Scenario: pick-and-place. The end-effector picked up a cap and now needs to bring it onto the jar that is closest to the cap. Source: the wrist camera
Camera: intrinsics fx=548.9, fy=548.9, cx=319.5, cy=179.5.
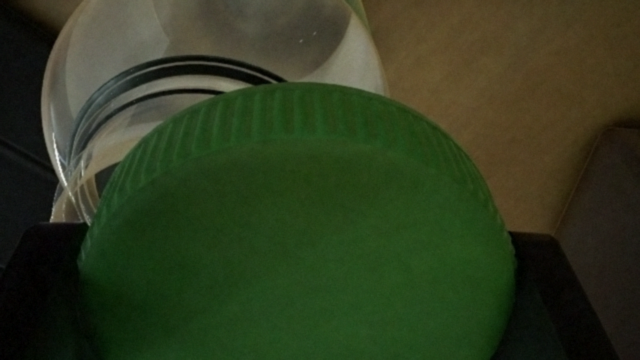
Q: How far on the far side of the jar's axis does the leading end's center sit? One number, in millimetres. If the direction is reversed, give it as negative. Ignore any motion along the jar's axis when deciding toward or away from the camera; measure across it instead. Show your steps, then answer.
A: Leading end at (299, 265), jar at (194, 263)
Gap along the axis ≈ 8.6 mm
Pushed straight on, it lands at (299, 228)
Its miss has a component of 44.9 px closer to the camera
Scale that way ≈ 4.45 px/mm
Offset = 44.9 / 4.45 = 10.1 mm
Answer: -10.1

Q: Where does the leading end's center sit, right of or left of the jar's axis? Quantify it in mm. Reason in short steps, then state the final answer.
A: Leading end at (299, 265), jar at (194, 263)
Gap along the axis ≈ 8.6 mm
Pushed straight on, it lands at (299, 228)
Its miss has a component of 100.0 px right
Scale that way ≈ 6.03 px/mm
Offset = 100.0 / 6.03 = 16.6 mm
Answer: 16.6 mm right

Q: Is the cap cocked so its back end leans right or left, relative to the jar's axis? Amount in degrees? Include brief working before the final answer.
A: Leading end at (299, 265)
10 mm back along its center line: (300, 315)
If it were straight, that would be at (299, 317)
The difference has a component of 1.2 px right
At about 7.32 px/mm, that's 1.2 / 7.32 = 0.2 mm
Its back end leans asin(0.2 / 10) = 1° that way, so its leading end points left
Answer: 1 degree right

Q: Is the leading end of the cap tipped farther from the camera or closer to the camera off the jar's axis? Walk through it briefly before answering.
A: Leading end at (299, 265)
10 mm back along its center line: (300, 315)
If it were straight, that would be at (299, 317)
The difference has a component of 1.9 px closer to the camera
At about 5.01 px/mm, that's 1.9 / 5.01 = 0.4 mm
Its back end leans asin(0.4 / 10) = 2° that way, so its leading end points farther from the camera
Answer: Farther

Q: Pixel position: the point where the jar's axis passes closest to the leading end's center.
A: (185, 301)
